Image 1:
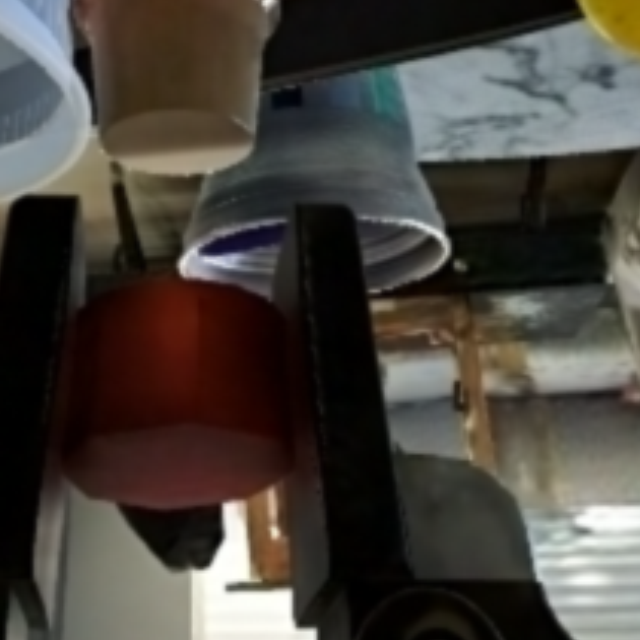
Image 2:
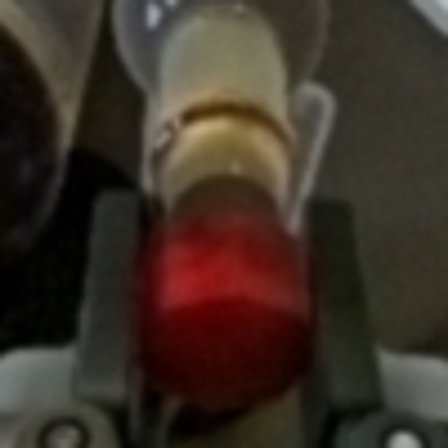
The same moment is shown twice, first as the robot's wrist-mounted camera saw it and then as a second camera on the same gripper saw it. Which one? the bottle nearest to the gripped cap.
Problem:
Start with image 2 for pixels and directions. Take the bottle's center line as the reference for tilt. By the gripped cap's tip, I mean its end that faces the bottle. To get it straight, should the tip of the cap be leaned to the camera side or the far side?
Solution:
Lean it 13° to the far side.

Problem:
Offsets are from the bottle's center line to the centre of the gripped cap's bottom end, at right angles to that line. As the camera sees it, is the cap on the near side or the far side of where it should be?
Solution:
the near side

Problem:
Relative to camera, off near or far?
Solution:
Near
